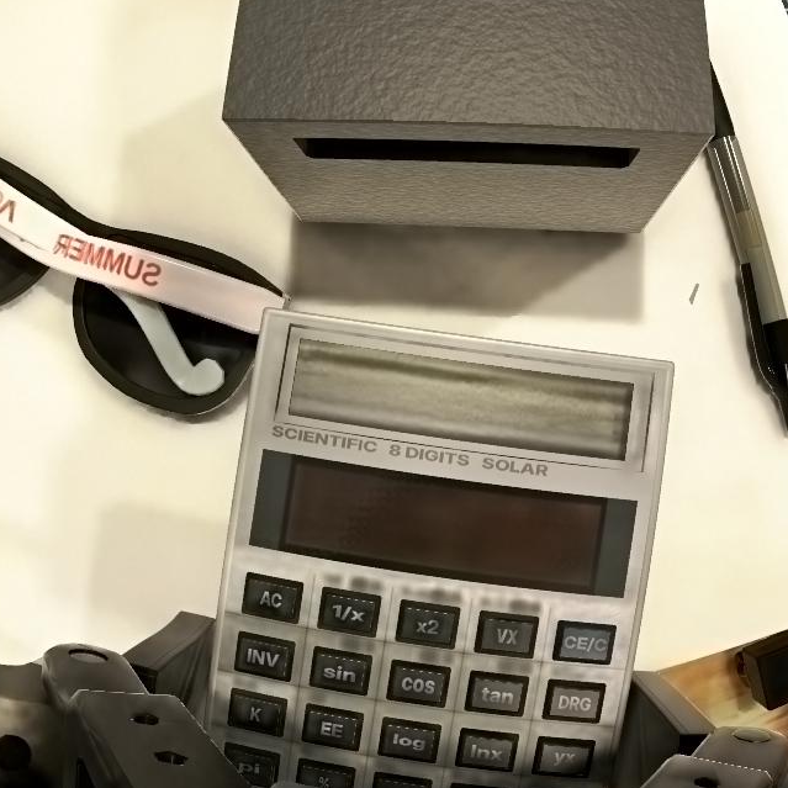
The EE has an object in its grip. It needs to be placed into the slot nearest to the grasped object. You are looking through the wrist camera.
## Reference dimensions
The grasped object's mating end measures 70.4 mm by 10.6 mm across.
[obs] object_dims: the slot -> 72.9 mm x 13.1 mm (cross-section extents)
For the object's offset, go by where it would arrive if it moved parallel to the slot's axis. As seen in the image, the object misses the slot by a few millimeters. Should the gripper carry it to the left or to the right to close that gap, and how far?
To the left, 2 mm
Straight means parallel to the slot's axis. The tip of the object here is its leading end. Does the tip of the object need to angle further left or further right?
Further left
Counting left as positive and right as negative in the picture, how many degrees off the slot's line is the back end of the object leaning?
5.2°
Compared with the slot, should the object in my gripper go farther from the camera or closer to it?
It should go farther from the camera.
